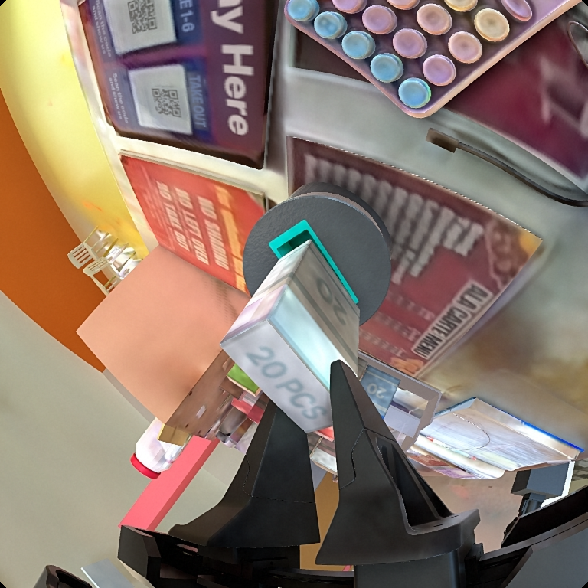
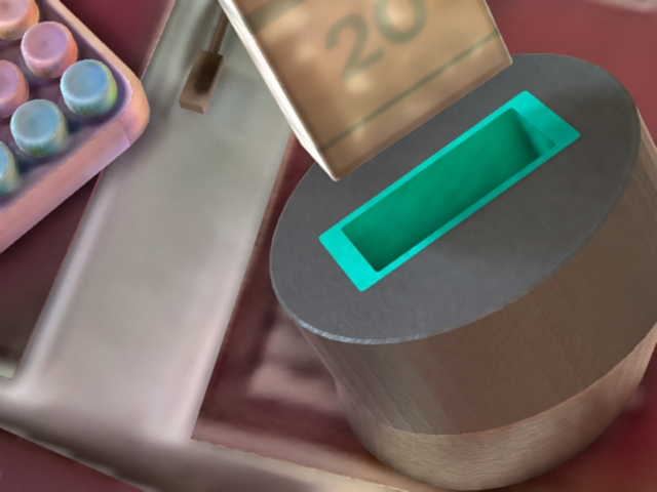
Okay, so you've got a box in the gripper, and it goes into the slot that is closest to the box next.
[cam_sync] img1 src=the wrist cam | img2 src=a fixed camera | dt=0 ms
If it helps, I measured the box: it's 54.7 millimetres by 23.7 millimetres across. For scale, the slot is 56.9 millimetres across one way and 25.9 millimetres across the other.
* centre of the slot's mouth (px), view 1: (314, 272)
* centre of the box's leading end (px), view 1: (320, 285)
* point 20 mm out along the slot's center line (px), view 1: (310, 283)
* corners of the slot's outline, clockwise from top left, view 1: (276, 248), (306, 228), (351, 296), (321, 312)
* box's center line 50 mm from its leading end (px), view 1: (306, 332)
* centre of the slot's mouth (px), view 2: (446, 187)
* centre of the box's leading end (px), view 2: (405, 103)
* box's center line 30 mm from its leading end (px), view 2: (359, 14)
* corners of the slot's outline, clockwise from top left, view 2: (340, 228), (511, 106), (557, 144), (376, 273)
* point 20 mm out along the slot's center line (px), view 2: (413, 133)
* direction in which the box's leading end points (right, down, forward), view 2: [0.41, 0.68, 0.60]
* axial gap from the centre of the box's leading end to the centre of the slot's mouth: 0.0244 m
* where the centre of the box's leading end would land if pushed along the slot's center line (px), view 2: (444, 170)
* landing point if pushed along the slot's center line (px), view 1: (324, 271)

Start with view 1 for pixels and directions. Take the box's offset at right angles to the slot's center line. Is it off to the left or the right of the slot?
right

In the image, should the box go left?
Yes

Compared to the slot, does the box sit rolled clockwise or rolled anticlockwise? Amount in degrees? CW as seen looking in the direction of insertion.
anticlockwise, 1 degree

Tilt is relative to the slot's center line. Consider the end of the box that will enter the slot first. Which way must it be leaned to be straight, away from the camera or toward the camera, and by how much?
Away from the camera, 3°

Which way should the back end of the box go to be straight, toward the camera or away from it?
Toward the camera, by 3°.

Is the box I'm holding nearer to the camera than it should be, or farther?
It's nearer than it should be.

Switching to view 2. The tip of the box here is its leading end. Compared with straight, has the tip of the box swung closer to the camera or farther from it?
farther

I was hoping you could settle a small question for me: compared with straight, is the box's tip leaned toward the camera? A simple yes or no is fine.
No

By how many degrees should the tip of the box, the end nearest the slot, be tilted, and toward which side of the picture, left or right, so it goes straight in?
3° to the right

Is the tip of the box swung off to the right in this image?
No.
